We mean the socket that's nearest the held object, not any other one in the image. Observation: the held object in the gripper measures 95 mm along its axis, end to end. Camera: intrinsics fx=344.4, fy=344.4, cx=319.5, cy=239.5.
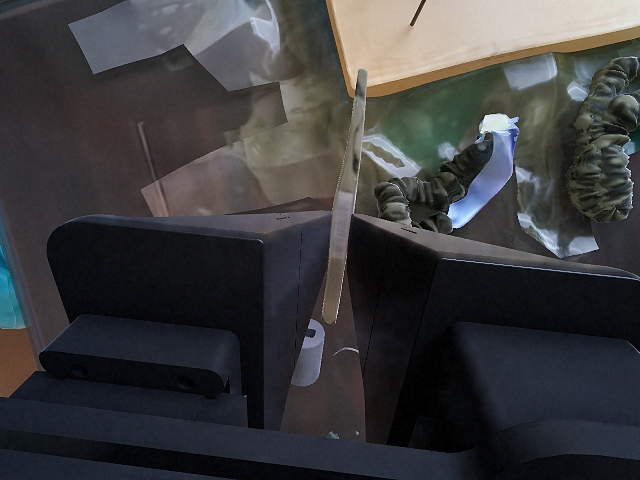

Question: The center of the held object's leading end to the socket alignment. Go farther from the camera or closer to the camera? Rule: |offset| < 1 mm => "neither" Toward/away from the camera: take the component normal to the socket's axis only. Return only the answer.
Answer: Farther

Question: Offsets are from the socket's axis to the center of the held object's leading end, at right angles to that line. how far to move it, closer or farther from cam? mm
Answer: farther, 2.2 mm

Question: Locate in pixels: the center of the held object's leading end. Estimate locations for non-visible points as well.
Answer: [328, 323]

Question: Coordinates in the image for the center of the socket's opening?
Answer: [305, 332]

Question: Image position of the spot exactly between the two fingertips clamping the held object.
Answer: [342, 223]

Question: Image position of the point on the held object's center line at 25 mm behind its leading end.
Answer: [335, 276]

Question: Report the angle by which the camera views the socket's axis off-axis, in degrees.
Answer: 41

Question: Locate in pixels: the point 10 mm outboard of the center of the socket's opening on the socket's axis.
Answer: [306, 315]

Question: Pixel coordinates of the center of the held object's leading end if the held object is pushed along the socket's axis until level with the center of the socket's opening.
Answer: [326, 338]

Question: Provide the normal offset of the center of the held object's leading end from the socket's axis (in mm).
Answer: 9.6
